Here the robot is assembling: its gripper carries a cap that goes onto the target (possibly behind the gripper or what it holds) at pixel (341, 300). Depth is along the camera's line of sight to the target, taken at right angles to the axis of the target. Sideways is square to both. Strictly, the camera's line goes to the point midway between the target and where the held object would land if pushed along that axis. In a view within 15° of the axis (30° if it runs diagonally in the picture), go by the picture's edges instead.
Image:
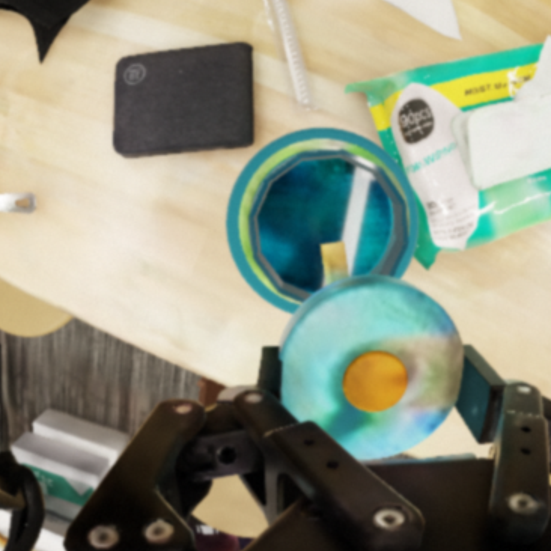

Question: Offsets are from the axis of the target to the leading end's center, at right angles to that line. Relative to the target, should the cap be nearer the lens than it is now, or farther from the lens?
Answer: Nearer

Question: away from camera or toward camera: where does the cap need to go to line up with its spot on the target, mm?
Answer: toward camera, 25.0 mm

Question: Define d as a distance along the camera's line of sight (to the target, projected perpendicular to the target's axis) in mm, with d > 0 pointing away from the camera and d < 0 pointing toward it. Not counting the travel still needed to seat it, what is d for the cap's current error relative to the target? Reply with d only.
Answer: 25.0
